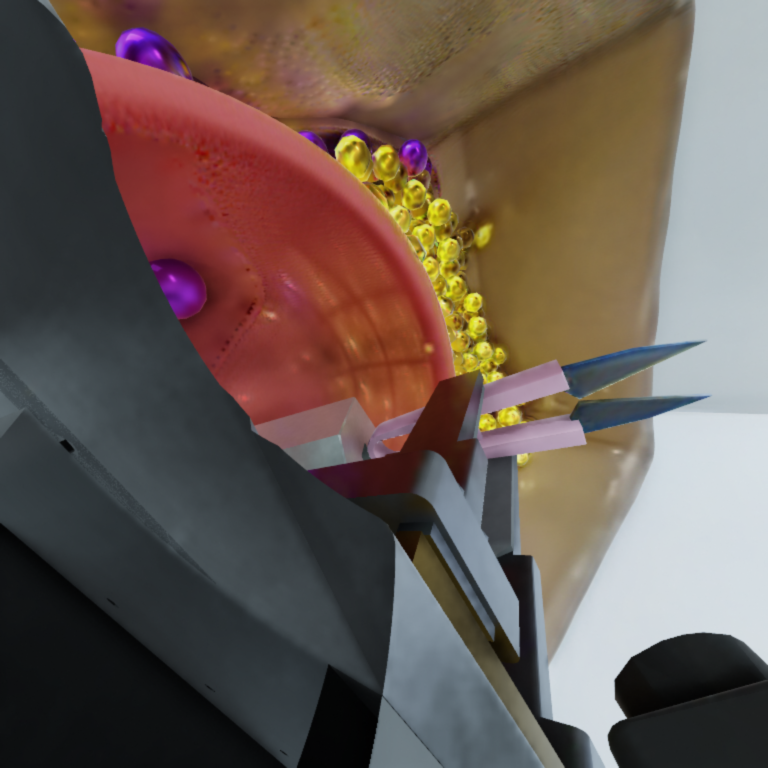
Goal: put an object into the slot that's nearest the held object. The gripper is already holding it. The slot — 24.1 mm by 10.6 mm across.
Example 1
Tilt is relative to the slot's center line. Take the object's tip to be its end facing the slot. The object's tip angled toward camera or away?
away
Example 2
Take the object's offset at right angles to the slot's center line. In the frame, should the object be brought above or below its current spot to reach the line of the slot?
Below
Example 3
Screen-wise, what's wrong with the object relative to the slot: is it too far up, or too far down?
It's too far up on the screen.
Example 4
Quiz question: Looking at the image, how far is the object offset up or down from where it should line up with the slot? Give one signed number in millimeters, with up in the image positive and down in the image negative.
+8.5 mm
